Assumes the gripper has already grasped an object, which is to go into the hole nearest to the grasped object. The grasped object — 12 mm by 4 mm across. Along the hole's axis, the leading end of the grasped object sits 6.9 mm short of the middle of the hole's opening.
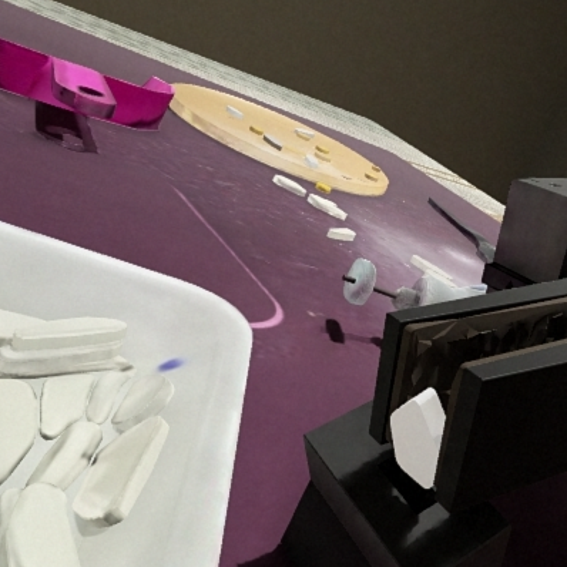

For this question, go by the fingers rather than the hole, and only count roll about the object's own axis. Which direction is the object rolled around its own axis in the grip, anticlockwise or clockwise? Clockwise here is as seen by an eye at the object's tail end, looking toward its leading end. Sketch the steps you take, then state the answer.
Across its leading end, its midline runs from (404, 459) to (437, 486)
Square in the fingers, that would run from (406, 457) to (434, 488)
So it's rolled about 9° anticlockwise
Final answer: anticlockwise
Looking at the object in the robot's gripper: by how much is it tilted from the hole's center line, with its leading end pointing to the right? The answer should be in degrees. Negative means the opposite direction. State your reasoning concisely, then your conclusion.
Leading end at (420, 472)
20 mm back along its center line: (422, 399)
If it were straight, that would be at (424, 402)
The difference has a component of 1.2 px to the left
At about 6.05 px/mm, that's 1.2 / 6.05 = 0.2 mm
Its tail end leans asin(0.2 / 20) = 1° that way, so its leading end points to the right
Final answer: 1
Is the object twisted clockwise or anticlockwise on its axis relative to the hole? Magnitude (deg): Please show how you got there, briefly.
Across its leading end, its midline runs from (404, 459) to (437, 486)
Matched to the hole, that would run from (407, 457) to (434, 488)
So it's rolled about 10° anticlockwise
Final answer: anticlockwise, 10 degrees
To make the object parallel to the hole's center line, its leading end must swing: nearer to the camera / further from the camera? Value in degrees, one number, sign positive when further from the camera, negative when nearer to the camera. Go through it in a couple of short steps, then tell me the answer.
Leading end at (420, 472)
20 mm back along its center line: (422, 399)
If it were straight, that would be at (424, 402)
The difference has a component of 2.6 px further from the camera
At about 4.52 px/mm, that's 2.6 / 4.52 = 0.6 mm
Its tail end leans asin(0.6 / 20) = 2° that way, so its leading end points nearer to the camera
Final answer: 2
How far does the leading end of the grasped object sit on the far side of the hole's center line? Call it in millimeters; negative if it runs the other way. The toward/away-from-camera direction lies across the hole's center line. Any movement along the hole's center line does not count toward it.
-2.4
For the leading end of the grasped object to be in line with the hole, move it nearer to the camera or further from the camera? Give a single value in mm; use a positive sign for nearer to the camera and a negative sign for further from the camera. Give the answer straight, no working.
-2.4
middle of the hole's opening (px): (408, 481)
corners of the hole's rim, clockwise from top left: (376, 465), (401, 451), (442, 499), (417, 515)
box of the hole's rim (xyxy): [376, 451, 442, 515]
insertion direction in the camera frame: [-0.01, 0.71, 0.70]
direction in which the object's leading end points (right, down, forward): [0.00, 0.73, 0.68]
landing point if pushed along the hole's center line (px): (419, 492)
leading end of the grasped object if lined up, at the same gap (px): (409, 461)
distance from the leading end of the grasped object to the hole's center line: 3.2 mm
